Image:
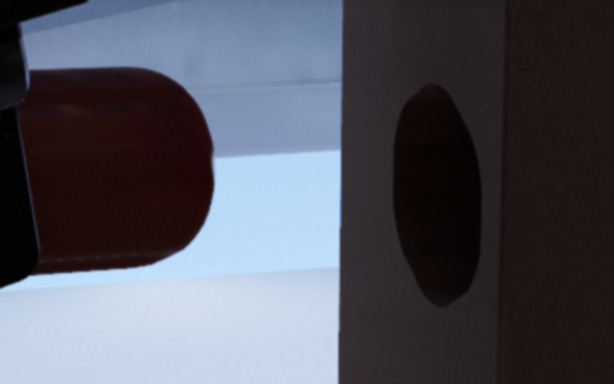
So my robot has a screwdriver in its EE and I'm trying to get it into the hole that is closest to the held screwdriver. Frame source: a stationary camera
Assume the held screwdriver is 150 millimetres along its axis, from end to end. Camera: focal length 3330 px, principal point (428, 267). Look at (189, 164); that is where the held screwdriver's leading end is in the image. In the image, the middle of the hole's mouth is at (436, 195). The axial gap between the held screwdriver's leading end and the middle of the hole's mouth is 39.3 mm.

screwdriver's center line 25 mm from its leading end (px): (37, 172)
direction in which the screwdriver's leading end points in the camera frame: [0.82, -0.07, 0.57]
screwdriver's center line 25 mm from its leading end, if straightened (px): (24, 177)
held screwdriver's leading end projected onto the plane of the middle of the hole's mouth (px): (435, 145)
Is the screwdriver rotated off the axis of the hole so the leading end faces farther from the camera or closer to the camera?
farther
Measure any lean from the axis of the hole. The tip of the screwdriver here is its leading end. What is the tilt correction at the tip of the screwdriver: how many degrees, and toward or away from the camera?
12° toward the camera
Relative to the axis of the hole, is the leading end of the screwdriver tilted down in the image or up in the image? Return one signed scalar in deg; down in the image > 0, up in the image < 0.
1
